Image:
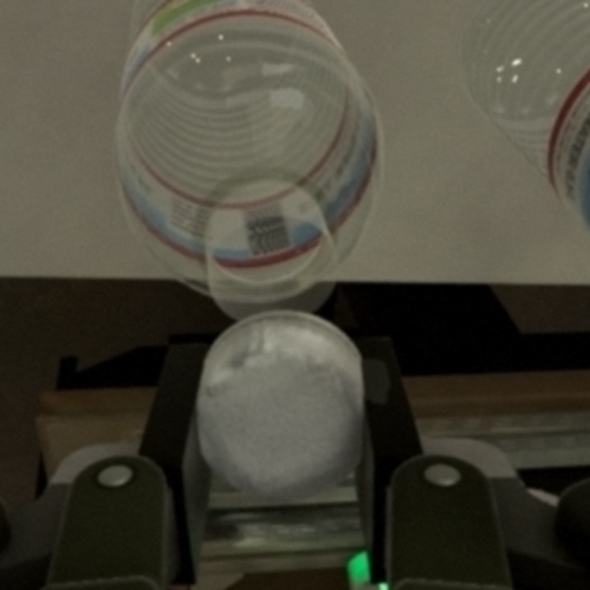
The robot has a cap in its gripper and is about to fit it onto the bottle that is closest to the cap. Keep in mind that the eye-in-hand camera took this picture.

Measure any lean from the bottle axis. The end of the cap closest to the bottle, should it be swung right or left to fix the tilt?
It should be swung left.

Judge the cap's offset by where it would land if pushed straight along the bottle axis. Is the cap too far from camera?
Yes

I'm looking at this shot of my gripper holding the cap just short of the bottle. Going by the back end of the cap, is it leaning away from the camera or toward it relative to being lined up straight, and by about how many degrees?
Toward the camera, 14°

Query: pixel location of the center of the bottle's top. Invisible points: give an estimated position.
[265, 238]

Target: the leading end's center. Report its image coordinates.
[283, 386]

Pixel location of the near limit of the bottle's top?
[252, 170]

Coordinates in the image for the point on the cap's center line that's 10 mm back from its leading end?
[281, 416]

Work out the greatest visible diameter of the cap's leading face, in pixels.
165 px

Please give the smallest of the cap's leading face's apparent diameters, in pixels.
143 px

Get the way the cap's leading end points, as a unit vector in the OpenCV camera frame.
[0.07, -0.44, 0.89]

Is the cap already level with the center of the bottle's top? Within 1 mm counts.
no

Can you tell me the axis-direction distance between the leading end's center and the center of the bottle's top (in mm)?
35 mm

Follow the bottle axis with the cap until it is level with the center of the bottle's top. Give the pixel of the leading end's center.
[262, 278]
